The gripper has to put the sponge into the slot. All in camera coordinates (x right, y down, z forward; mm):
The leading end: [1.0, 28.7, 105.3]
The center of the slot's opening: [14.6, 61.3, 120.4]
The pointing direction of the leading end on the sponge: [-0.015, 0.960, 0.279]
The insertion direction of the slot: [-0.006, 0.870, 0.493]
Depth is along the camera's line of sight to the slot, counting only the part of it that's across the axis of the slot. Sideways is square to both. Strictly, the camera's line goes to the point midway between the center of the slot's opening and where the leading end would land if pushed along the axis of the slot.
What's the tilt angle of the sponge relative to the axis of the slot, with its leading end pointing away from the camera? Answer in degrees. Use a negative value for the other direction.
-13

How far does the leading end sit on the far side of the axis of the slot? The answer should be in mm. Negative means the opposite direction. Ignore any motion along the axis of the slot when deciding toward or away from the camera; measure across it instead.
1

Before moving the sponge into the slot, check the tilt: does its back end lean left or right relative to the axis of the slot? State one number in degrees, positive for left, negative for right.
1

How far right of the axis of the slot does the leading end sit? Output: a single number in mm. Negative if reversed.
-14
